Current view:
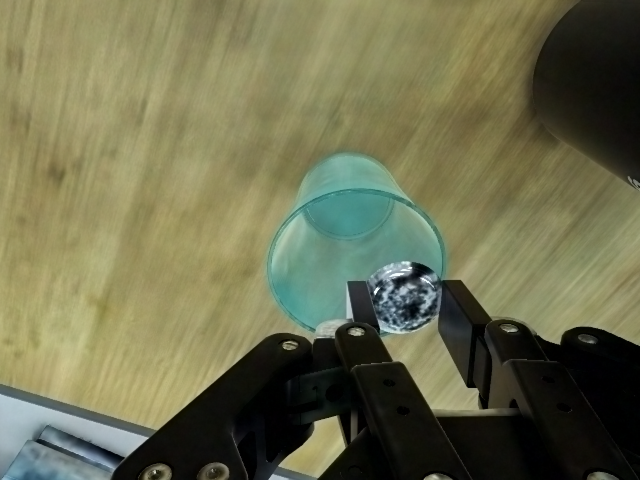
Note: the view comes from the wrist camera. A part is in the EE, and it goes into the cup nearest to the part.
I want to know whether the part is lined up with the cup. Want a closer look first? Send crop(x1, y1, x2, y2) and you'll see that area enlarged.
crop(220, 40, 610, 430)
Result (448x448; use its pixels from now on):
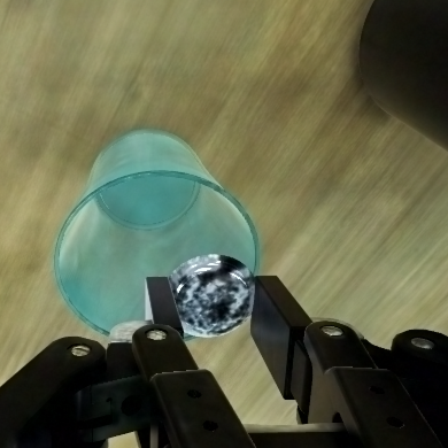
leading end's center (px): [209, 297]
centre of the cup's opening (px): [156, 267]
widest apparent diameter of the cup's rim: 197 px
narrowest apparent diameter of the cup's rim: 165 px
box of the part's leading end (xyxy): [161, 254, 257, 336]
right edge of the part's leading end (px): [258, 288]
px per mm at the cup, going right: 2.6
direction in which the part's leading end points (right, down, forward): [0.00, -0.42, 0.91]
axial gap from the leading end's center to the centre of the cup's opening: 30.0 mm
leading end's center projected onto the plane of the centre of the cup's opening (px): [197, 249]

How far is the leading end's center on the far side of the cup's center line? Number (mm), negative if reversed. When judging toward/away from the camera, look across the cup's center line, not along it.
-4.6

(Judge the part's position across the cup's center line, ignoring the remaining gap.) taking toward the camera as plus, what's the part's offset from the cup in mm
+4.6 mm

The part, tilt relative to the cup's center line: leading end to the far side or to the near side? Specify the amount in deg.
far side, 4°
